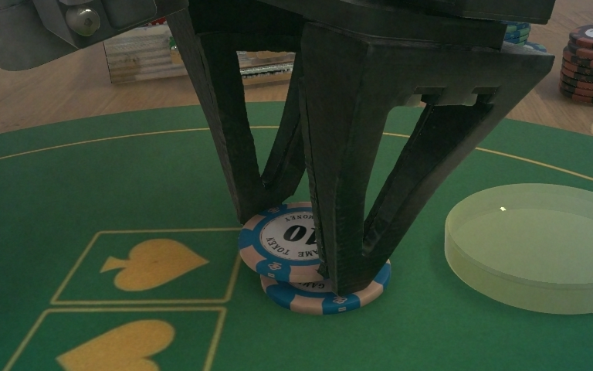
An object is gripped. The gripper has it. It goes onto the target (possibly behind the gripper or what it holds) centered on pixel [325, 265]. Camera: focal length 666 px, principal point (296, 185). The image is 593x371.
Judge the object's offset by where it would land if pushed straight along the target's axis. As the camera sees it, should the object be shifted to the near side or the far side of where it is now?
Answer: the near side
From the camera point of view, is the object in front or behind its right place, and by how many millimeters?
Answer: Behind, 5.3 mm
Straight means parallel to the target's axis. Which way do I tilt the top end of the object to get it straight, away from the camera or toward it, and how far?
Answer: Away from the camera, 3 degrees
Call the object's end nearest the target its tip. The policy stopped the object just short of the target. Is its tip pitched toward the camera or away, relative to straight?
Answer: Its tip is pitched away from the camera.
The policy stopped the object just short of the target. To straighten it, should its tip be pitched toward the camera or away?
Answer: Its tip should be pitched toward the camera.
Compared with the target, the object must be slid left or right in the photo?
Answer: Right
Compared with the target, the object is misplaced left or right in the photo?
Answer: Left
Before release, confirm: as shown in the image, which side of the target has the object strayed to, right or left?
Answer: Left
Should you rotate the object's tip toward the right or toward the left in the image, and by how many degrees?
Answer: Toward the right, 2°
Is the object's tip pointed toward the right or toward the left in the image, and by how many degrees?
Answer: Toward the left, 2°
